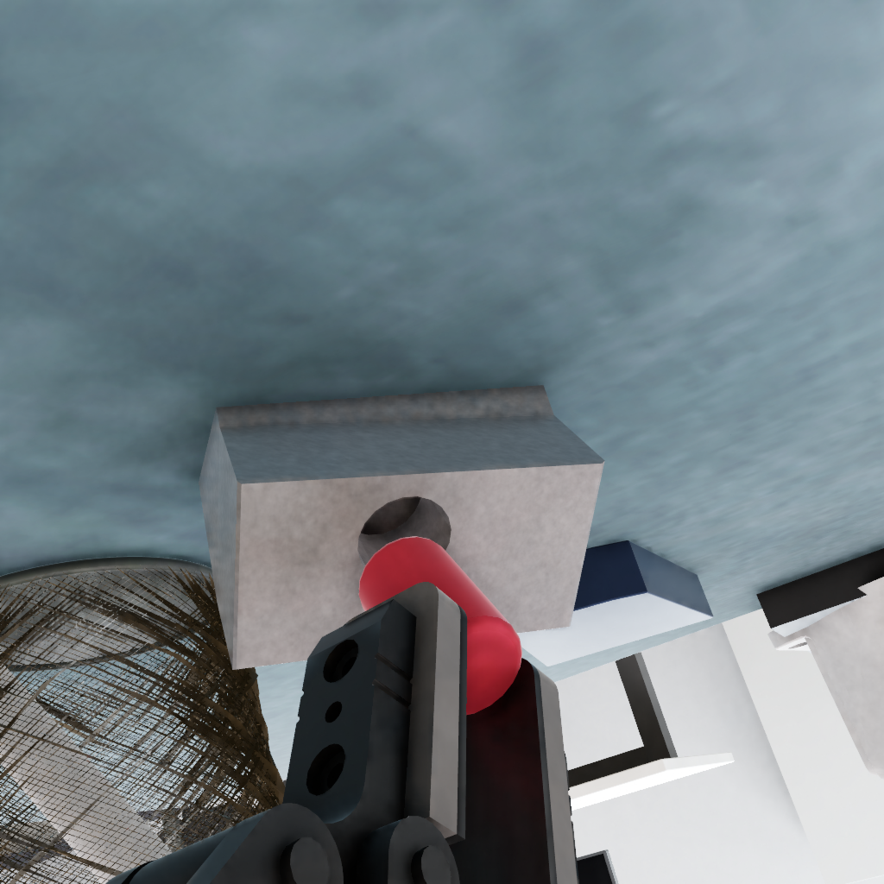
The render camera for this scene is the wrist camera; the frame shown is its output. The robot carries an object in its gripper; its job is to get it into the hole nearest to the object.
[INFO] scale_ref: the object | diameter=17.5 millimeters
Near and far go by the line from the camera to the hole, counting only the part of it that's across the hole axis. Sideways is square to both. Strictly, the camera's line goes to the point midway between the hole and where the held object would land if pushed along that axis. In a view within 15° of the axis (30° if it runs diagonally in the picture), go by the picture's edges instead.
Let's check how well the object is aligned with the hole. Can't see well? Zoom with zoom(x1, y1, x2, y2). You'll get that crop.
zoom(220, 470, 540, 790)
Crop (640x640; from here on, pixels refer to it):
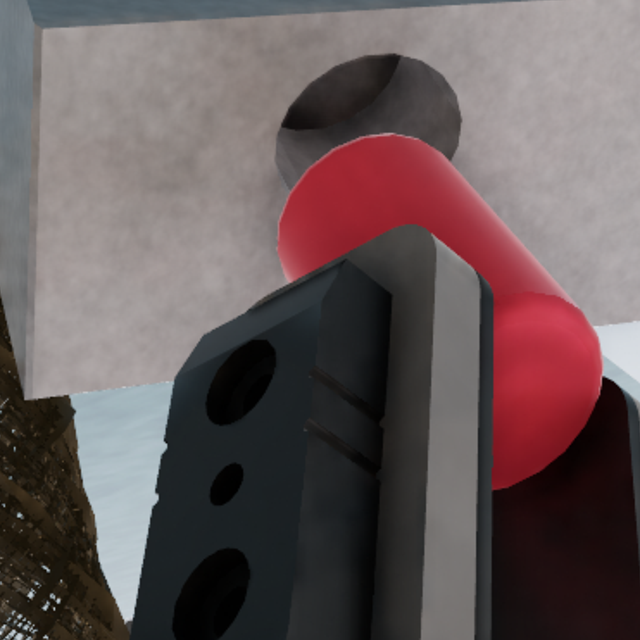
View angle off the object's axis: 38 degrees
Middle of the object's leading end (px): (365, 216)
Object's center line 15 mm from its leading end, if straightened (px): (420, 316)
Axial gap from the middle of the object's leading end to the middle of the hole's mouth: 0.90 cm
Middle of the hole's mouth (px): (369, 140)
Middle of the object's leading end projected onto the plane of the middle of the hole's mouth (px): (336, 163)
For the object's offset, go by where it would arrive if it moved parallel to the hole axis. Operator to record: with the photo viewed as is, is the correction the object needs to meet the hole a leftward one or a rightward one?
Rightward
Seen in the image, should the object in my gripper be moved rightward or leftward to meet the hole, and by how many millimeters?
Rightward, 3.8 mm
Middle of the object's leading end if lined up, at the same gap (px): (400, 191)
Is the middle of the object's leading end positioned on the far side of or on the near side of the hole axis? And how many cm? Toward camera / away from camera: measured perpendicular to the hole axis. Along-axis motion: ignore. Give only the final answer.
Far side, 0.04 cm
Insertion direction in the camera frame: [-0.34, -0.42, 0.84]
